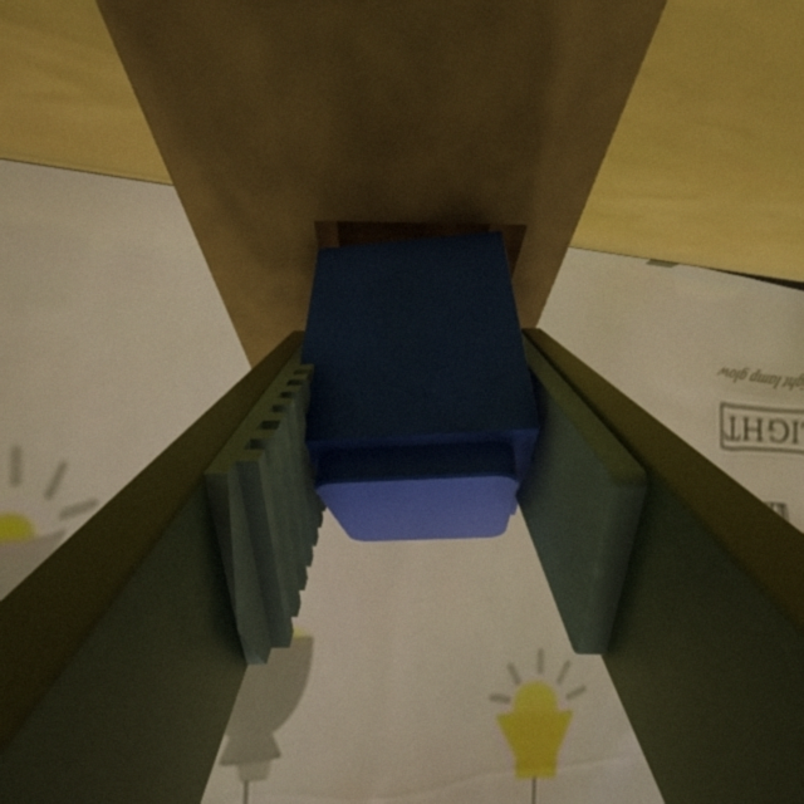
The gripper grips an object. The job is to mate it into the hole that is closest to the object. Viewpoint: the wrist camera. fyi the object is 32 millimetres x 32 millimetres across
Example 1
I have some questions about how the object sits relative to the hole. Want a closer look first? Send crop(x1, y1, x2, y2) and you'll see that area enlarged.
crop(120, 220, 580, 680)
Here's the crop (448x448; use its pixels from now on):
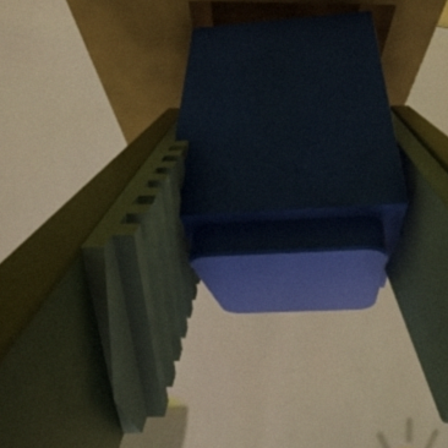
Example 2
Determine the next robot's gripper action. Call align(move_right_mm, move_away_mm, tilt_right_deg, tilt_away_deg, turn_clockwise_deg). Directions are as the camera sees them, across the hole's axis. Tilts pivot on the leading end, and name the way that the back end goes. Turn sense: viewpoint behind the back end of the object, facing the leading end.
align(-0.1, -0.6, 0, 0, 8)
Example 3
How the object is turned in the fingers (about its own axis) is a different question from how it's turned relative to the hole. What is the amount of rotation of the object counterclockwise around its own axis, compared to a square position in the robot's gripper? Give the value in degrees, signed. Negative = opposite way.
6
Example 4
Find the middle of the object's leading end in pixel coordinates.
(288, 84)
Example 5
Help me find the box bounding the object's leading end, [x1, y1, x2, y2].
[191, 9, 371, 137]
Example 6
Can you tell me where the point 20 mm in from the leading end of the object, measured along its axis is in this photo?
(289, 162)
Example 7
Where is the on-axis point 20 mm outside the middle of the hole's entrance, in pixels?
(289, 157)
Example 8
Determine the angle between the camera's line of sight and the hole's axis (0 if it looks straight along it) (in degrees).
44
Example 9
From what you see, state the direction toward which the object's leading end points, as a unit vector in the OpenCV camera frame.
[0.00, -0.84, 0.55]
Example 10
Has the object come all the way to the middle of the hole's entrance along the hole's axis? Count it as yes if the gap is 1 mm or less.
Yes
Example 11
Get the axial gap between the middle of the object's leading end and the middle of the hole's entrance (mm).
0.7
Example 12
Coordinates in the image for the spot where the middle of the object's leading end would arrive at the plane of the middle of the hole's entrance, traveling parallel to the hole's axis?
(288, 81)
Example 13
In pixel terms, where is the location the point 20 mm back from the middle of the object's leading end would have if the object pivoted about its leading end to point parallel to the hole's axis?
(290, 162)
